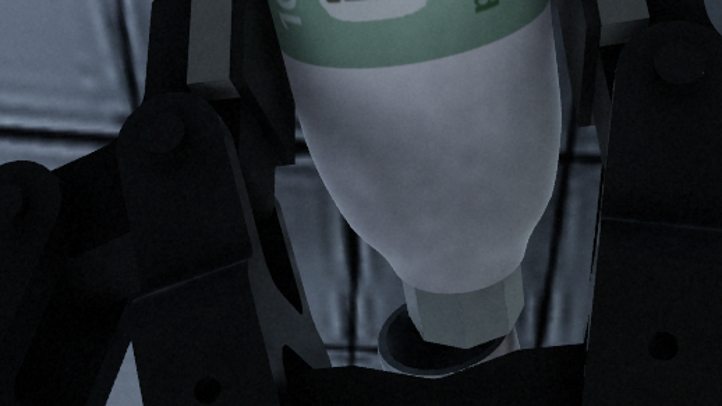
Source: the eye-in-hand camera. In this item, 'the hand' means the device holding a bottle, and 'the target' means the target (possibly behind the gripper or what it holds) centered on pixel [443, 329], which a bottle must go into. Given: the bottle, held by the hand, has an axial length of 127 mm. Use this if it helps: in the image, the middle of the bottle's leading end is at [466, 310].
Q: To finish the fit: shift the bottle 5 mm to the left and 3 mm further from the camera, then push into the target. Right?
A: No. Swing the bottle's tail end 5° to the left and 2° further from the camera, pivoting on its leading end. Then make that move, and guide it straight in.
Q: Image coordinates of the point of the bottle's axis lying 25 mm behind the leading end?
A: [445, 187]
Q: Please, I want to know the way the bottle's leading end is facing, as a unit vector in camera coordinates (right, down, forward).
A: [0.18, 0.83, 0.54]
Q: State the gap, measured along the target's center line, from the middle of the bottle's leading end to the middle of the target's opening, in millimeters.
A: 5
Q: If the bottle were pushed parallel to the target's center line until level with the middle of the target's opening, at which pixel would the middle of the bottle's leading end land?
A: [472, 332]
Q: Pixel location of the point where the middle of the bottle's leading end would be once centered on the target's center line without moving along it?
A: [436, 307]
